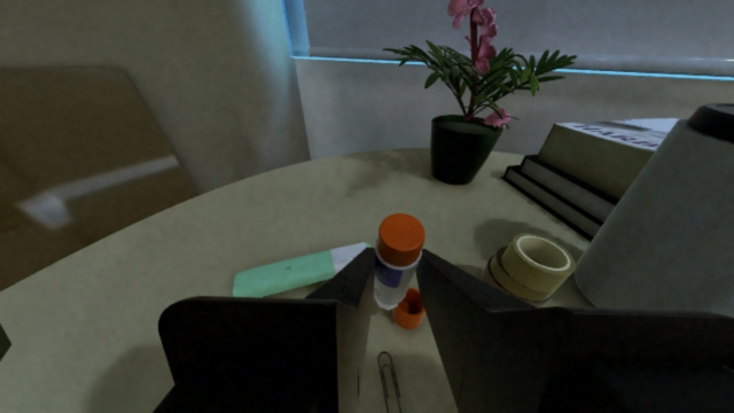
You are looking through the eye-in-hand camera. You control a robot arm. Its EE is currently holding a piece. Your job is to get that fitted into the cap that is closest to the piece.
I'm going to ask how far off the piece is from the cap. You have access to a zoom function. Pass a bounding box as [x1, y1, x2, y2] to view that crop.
[340, 220, 460, 340]
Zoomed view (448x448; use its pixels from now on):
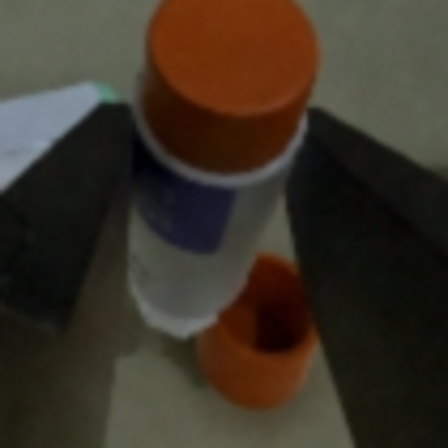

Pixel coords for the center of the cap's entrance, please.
(264, 304)

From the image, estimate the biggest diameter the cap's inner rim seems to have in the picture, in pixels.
107 px

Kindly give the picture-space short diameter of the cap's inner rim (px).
88 px

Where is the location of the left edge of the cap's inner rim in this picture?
(214, 289)

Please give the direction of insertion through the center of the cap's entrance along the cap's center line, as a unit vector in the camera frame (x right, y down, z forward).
[-0.02, 0.80, 0.60]

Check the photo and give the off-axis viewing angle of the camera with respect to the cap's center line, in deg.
32 deg

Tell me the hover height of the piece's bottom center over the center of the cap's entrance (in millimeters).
6.0 mm

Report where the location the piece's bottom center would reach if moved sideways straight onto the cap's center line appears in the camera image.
(268, 285)

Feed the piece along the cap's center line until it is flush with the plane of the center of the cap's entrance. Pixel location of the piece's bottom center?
(175, 305)

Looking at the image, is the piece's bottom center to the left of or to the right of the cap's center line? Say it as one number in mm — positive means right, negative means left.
-15.4

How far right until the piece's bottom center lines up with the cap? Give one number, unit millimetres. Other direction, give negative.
15.4

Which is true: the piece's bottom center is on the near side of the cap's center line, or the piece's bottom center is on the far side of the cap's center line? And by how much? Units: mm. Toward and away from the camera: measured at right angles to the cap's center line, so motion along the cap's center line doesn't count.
Near side, 5.4 mm

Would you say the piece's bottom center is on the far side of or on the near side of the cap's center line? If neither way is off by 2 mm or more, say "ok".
Near side

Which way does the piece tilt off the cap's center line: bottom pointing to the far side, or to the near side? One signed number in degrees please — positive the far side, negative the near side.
13

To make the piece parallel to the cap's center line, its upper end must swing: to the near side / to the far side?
Far side

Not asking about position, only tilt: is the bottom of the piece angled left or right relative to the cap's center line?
Left

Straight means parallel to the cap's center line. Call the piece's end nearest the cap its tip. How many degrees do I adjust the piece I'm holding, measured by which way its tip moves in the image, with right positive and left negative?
3°
